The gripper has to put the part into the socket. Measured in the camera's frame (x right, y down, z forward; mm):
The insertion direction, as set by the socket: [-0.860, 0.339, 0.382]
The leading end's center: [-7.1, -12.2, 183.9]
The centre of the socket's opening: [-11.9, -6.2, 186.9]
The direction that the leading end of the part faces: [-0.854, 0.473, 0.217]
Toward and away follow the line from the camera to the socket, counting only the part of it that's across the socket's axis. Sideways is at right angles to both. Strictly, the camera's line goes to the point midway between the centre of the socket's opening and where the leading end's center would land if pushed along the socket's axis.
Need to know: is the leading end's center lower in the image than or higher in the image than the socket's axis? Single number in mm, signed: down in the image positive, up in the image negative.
-3.9
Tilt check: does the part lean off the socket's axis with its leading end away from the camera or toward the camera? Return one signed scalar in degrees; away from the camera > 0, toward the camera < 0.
-10
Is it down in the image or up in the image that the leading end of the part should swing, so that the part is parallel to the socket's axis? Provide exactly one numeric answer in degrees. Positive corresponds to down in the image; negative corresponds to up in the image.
-7
